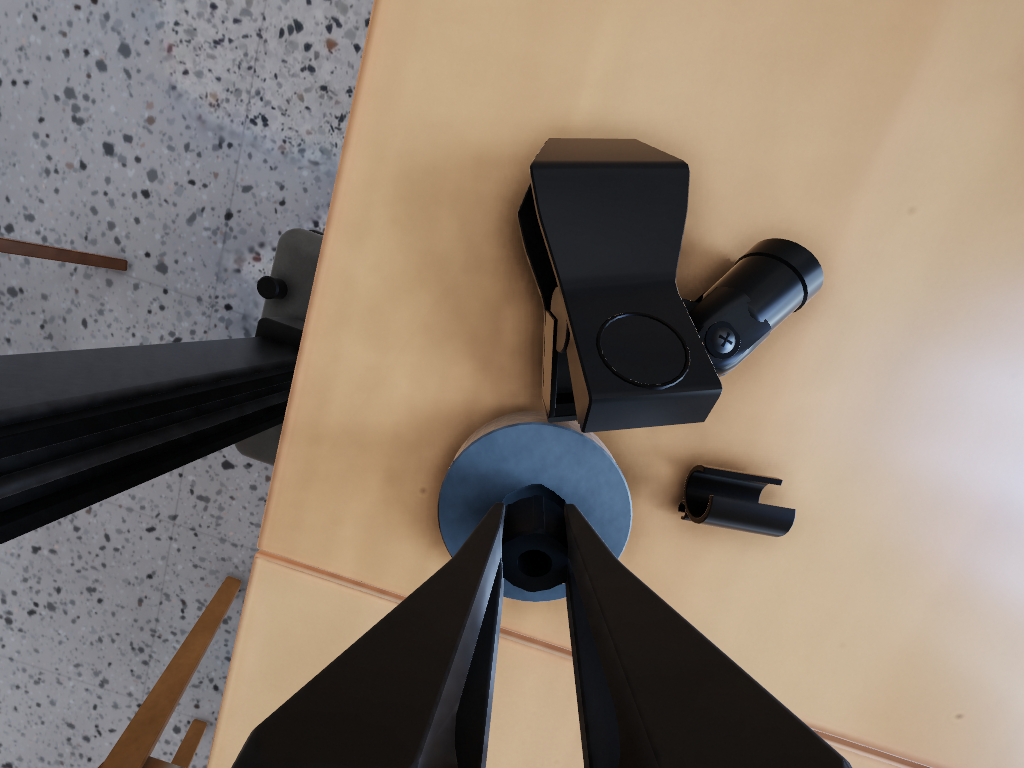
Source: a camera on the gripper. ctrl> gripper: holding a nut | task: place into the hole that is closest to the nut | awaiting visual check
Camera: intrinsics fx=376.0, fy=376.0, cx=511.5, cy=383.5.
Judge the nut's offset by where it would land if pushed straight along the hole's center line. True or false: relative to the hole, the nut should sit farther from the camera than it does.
True
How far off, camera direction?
1.9 mm too close to the camera.
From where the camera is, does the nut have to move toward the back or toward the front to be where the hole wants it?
back
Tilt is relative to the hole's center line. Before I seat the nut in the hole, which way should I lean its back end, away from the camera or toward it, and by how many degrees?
Toward the camera, by 10 degrees.
